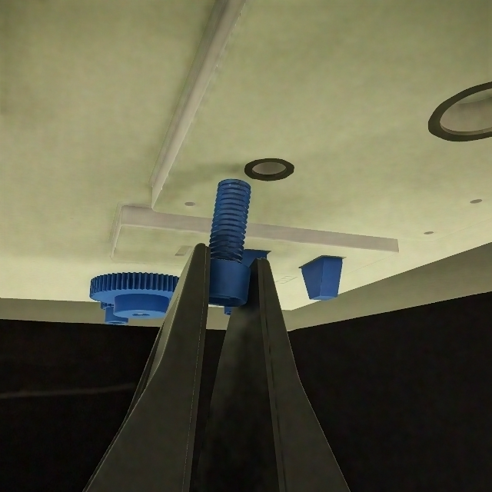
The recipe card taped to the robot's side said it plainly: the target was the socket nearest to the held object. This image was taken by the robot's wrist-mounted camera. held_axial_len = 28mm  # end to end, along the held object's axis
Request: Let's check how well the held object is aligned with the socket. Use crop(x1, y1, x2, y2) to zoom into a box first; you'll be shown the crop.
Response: crop(100, 60, 340, 300)
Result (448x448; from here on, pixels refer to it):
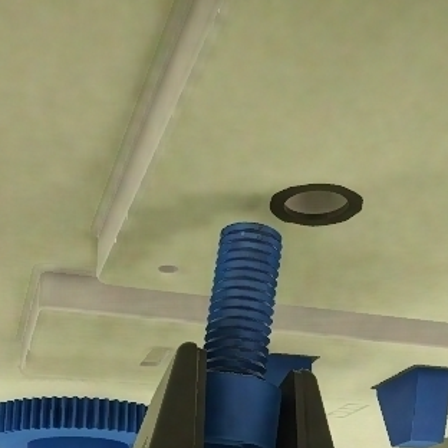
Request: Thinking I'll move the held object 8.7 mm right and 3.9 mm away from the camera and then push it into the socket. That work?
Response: No. Tilt the held object's back end 7° right, pivoting on its leading end. Then make that move, and push it straight in.
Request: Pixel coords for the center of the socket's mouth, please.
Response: (316, 205)
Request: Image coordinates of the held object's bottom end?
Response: (251, 236)
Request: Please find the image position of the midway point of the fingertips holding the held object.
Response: (237, 384)
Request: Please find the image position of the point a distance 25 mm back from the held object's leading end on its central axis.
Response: (227, 422)
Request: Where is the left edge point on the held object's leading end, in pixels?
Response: (220, 233)
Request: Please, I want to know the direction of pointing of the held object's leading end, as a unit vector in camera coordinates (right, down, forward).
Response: [0.11, -0.94, 0.31]
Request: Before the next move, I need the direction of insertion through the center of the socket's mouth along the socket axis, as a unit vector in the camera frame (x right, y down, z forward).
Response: [-0.02, -0.96, 0.29]
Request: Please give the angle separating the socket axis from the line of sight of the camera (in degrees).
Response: 64°
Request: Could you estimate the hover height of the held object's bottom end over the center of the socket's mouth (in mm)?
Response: 6.1 mm
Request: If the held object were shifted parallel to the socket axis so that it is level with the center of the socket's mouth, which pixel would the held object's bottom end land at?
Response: (251, 194)
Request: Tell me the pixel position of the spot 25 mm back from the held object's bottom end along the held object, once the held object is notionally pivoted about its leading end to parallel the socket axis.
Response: (253, 425)
